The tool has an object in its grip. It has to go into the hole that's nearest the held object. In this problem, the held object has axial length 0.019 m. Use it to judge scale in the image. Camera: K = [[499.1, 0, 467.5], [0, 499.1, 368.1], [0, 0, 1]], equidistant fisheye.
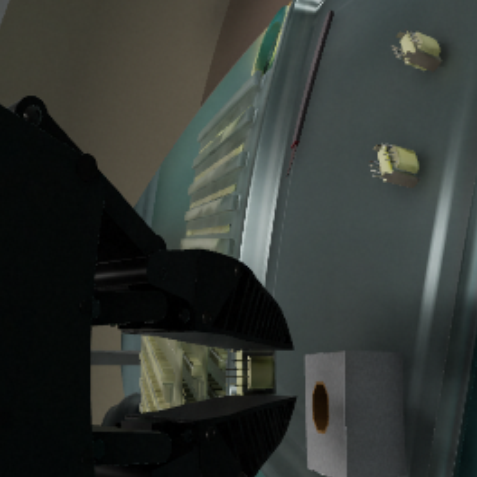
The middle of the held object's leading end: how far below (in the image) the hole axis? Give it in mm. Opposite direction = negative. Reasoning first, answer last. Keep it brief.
Leading end at (272, 372), hole at (320, 407)
Gap along the axis ≈ 22.9 mm
Pushed straight in, it lands at (324, 372)
Its miss has a component of 35.4 px up in the image
Scale that way ≈ 2.38 px/mm
Offset = 35.4 / 2.38 = 14.9 mm
Answer: -14.9
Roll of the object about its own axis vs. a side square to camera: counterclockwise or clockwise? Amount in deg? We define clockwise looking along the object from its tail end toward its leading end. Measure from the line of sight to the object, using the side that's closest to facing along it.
0°
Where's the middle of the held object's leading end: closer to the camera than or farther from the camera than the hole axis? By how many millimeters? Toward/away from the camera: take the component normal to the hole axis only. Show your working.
Leading end at (272, 372), hole at (320, 407)
Gap along the axis ≈ 22.9 mm
Pushed straight in, it lands at (324, 372)
Its miss has a component of 4.8 px closer to the camera
Scale that way ≈ 0.98 px/mm
Offset = 4.8 / 0.98 = 4.9 mm
Answer: Closer, 4.9 mm
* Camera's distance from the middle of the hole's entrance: 21.5 cm
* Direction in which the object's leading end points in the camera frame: [0.68, -0.01, 0.73]
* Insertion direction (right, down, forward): [0.75, 0.00, 0.66]
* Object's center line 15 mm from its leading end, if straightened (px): (236, 372)
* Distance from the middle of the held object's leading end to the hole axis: 15.7 mm
